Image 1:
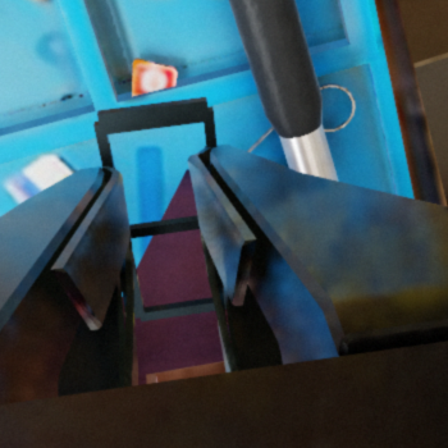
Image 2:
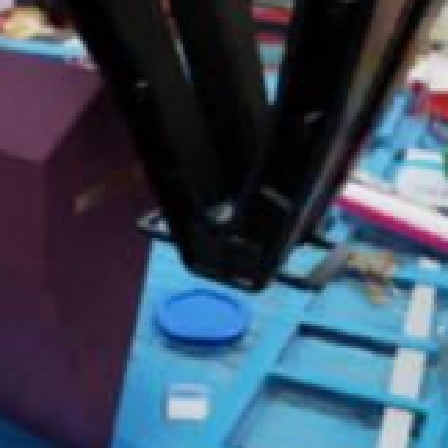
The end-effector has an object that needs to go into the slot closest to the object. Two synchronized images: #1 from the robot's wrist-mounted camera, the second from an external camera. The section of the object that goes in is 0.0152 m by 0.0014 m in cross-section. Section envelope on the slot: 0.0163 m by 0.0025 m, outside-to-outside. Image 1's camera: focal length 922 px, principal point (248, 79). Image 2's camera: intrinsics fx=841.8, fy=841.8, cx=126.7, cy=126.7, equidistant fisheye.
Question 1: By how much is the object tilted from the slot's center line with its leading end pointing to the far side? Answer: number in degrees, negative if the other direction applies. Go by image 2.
0.7
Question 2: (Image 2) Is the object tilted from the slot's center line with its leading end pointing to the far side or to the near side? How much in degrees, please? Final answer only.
0.7 degrees to the far side
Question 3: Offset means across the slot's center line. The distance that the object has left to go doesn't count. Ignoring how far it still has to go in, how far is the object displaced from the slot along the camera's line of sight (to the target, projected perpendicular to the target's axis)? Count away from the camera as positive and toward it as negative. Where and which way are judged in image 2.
+4.1 mm
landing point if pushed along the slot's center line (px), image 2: (118, 200)
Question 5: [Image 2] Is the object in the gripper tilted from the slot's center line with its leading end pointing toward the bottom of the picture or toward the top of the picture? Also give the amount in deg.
0.8 degrees up
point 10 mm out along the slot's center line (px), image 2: (159, 202)
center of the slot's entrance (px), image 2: (109, 187)
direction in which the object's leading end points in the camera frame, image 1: [0.10, 0.93, 0.37]
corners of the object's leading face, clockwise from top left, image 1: (136, 316), (232, 302), (233, 308), (136, 322)
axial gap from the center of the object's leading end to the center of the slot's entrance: 8.1 mm
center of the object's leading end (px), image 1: (184, 312)
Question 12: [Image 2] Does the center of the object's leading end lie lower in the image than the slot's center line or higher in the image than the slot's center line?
lower
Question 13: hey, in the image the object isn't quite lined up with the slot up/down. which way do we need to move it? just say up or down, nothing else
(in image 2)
up
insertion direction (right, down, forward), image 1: [0.11, 0.92, 0.37]
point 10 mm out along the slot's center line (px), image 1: (202, 313)
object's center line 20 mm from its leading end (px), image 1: (166, 191)
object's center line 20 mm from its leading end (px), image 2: (263, 247)
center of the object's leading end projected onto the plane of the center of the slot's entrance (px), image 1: (192, 357)
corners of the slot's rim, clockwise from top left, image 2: (80, 196), (136, 165), (135, 178), (80, 210)
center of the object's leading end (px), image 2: (157, 212)
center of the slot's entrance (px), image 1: (212, 369)
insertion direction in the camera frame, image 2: [-0.83, -0.21, 0.52]
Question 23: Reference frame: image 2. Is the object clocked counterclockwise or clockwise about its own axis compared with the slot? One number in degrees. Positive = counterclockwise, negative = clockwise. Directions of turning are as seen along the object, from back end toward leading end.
-0.9
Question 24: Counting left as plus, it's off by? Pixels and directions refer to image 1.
2.6 mm
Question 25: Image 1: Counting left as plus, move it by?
-2.6 mm
